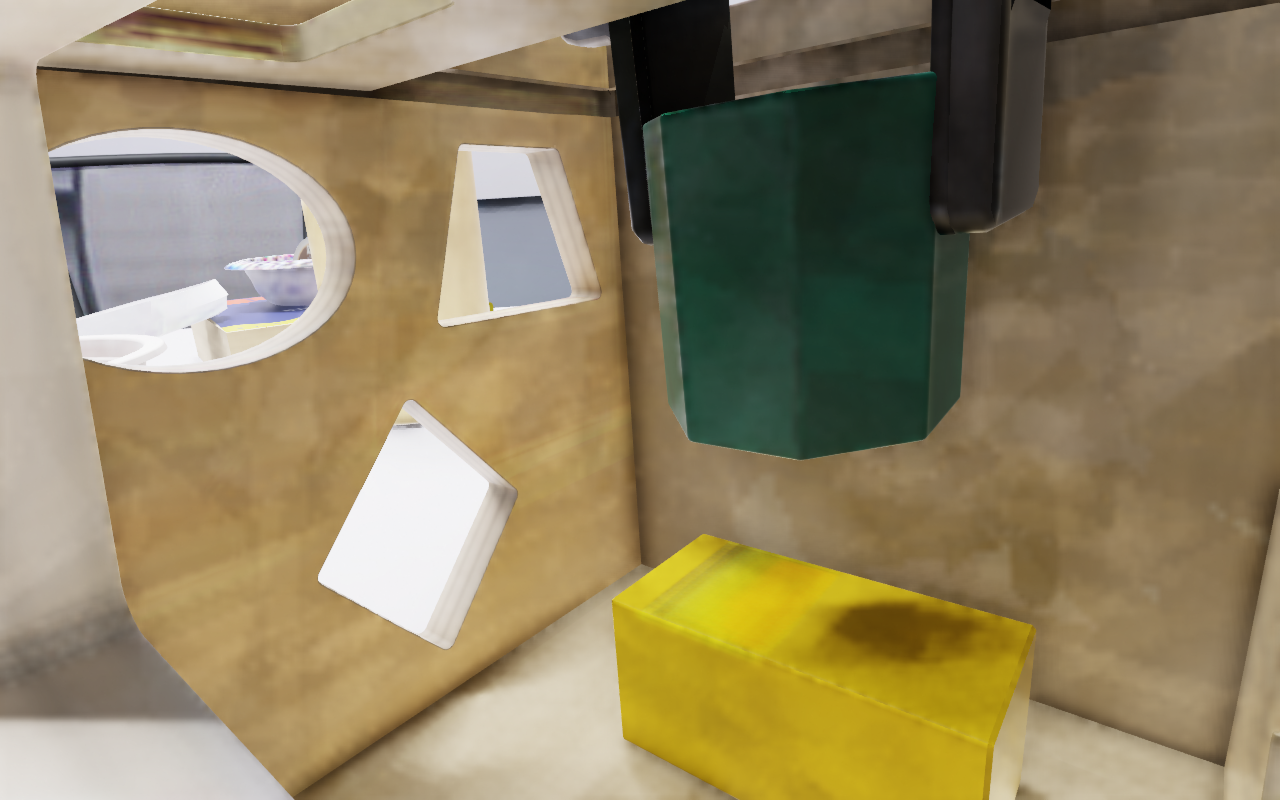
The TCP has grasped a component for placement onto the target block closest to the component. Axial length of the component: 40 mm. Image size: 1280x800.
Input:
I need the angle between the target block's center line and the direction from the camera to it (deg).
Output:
57.7
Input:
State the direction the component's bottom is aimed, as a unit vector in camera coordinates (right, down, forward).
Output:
[0.12, 0.94, 0.33]
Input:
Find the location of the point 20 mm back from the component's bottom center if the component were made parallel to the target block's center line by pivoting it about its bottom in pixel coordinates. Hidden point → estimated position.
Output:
[806, 259]
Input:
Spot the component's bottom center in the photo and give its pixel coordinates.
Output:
[806, 402]
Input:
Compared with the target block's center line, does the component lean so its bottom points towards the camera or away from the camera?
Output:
away
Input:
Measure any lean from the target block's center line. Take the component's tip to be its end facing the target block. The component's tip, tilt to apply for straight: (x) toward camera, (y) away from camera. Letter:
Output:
x
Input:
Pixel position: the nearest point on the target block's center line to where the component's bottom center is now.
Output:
[810, 399]
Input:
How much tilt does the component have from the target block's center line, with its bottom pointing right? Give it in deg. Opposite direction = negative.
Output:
2.2
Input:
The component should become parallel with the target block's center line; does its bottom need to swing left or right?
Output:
left
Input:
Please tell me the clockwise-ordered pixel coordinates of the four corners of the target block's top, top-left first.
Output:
[607, 598], [702, 530], [1039, 623], [993, 746]
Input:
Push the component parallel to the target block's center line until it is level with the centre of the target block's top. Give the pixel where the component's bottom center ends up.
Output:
[805, 617]
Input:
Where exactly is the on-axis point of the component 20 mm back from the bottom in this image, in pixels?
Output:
[800, 261]
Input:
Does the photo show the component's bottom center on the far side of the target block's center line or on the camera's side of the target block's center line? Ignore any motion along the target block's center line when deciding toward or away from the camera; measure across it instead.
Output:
camera's side
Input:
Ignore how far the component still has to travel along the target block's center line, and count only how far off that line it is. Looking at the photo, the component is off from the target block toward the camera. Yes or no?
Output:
Yes
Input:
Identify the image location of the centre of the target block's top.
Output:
[809, 610]
